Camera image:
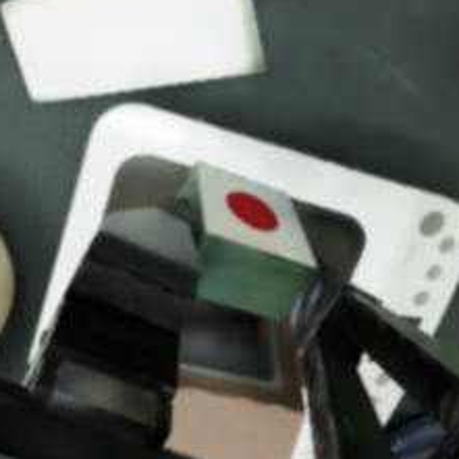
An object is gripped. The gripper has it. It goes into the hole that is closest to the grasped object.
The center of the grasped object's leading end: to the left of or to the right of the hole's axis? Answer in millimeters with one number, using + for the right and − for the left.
-4.5
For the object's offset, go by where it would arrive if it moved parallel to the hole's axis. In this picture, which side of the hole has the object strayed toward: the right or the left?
It has strayed toward the left.
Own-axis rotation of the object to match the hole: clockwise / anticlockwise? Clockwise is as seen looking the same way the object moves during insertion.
Clockwise
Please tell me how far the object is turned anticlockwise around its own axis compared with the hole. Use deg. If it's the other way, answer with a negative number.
9.4
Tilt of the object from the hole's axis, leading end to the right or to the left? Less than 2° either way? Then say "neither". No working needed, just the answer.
Left
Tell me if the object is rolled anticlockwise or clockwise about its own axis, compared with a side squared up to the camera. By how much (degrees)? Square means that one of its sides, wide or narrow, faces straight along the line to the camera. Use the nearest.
26.9° anticlockwise
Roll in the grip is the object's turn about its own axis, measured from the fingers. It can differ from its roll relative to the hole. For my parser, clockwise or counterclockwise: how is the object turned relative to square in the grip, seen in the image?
counterclockwise
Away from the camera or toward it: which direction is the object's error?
Toward the camera.
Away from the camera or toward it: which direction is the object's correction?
Away from the camera.
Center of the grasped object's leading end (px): (221, 262)
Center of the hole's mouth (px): (218, 326)
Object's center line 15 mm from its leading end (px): (242, 227)
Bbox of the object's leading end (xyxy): [167, 209, 285, 325]
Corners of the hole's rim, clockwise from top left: (171, 279), (266, 299), (275, 382), (158, 358)
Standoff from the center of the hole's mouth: 30.6 mm
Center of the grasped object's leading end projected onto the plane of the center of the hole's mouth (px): (200, 340)
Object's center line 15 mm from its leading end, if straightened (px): (233, 222)
